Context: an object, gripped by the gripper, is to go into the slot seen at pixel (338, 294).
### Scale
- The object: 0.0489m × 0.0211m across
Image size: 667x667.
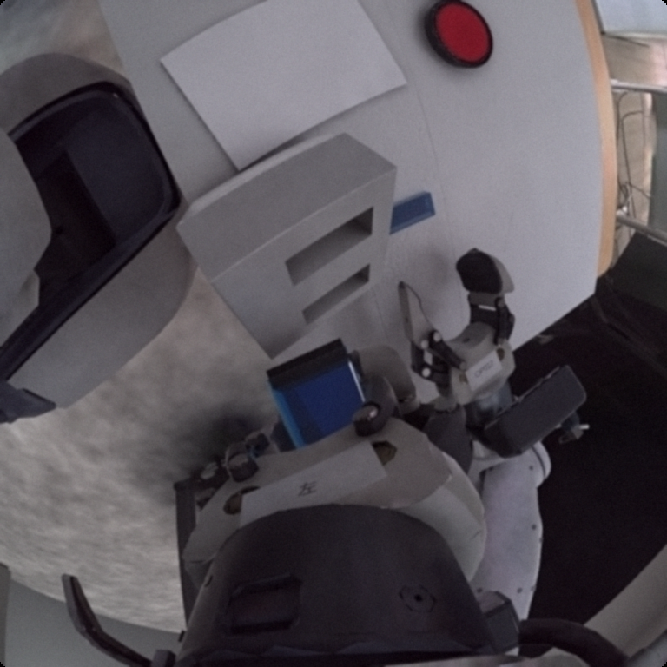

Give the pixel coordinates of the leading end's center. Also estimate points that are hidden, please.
(305, 356)

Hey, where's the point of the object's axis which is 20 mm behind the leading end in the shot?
(318, 387)

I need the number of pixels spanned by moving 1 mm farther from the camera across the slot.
0.7

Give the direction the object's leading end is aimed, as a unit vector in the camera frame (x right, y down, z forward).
[-0.39, -0.87, 0.32]

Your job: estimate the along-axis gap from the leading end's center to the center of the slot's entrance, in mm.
17.6

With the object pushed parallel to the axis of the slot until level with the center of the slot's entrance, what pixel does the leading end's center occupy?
(288, 335)

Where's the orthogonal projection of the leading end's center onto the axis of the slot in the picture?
(356, 315)

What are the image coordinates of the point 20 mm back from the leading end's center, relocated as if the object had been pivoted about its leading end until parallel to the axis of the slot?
(325, 383)

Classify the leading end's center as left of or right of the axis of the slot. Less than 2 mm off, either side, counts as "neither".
left

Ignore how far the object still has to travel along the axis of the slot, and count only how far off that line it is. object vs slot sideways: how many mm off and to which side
38.6 mm, left

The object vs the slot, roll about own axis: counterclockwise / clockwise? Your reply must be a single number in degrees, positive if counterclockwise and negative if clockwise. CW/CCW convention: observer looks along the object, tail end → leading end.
6

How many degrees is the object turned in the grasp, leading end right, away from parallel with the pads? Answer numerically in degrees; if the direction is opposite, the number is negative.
-1

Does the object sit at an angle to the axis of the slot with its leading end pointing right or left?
right

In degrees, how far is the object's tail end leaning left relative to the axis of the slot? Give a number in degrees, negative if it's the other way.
15
